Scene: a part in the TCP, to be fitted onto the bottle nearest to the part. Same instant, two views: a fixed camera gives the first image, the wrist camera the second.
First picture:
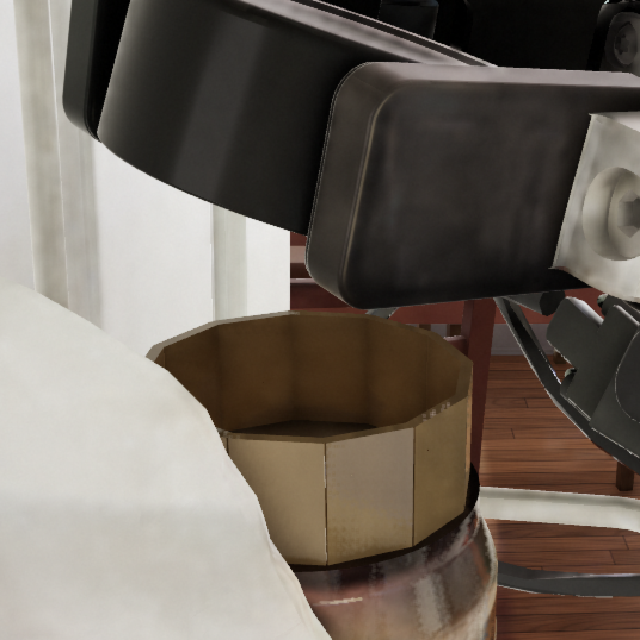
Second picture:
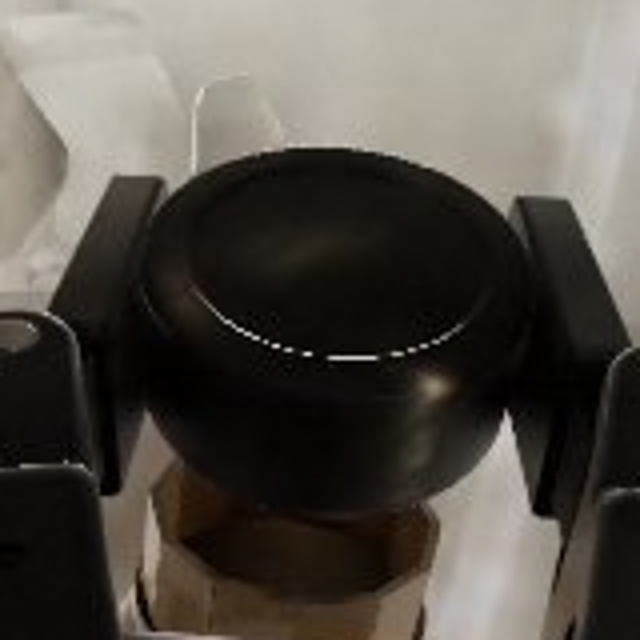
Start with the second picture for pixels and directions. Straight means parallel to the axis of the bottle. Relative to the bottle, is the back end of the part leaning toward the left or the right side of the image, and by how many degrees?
Toward the left side, 3 degrees

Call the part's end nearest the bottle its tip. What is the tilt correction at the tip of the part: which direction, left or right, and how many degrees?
Left, 3°

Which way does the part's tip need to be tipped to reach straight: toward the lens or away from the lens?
Toward the lens, by 17°.
